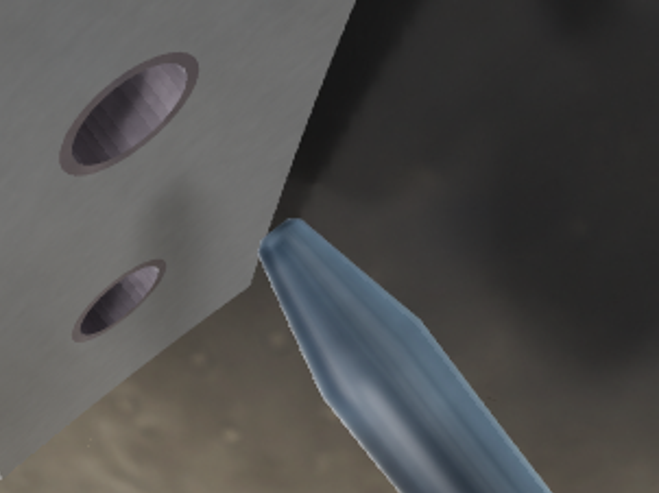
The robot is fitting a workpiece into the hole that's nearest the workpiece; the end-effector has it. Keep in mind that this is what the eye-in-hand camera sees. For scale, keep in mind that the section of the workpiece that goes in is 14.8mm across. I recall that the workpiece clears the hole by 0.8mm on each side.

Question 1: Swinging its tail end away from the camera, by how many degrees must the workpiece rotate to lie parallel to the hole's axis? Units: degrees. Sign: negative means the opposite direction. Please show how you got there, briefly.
If it were straight, the workpiece would be seen about 75° from end-on
It's seen about 89° from end-on
Its tail end leans 89 - 75 = 14° further from the camera, so its leading end points nearer to the camera
Final answer: -14
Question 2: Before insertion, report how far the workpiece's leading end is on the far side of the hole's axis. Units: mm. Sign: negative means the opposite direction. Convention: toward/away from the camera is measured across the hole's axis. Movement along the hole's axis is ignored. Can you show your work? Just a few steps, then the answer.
Leading end at x=274, y=229, hole at x=129, y=115
Gap along the axis ≈ 21.4 mm
Pushed straight in, it lands at x=171, y=99
Its miss has a component of 15.0 px further from the camera
Scale that way ≈ 3.35 px/mm
Offset = 15.0 / 3.35 = 4.5 mm
Final answer: 4.5
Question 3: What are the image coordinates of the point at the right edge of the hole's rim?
x=185, y=69
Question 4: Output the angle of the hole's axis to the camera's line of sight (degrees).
65
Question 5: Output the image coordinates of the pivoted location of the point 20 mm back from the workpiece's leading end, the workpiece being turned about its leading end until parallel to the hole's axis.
x=381, y=359
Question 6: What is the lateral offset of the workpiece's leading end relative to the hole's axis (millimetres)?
6.7
